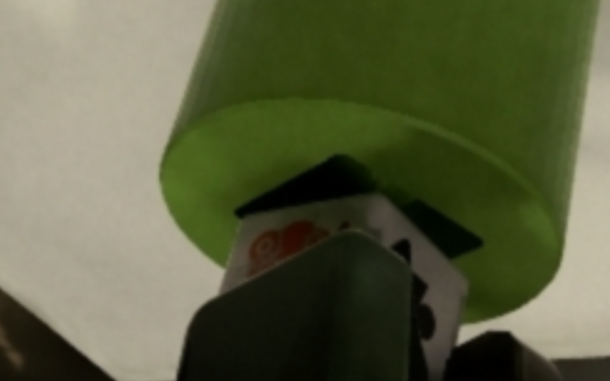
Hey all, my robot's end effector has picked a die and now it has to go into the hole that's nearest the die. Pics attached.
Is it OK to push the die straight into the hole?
No. Roll the die 17 degrees counterclockwise, as seen from its rear end. Then guide it straight in.
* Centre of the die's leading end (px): (356, 244)
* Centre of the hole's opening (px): (356, 227)
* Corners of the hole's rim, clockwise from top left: (228, 212), (342, 151), (489, 243), (369, 294)
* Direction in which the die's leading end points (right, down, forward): [0.21, -0.79, 0.58]
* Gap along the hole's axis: 1.8 mm
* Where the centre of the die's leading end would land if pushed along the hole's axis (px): (360, 228)
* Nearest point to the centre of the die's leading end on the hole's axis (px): (352, 244)
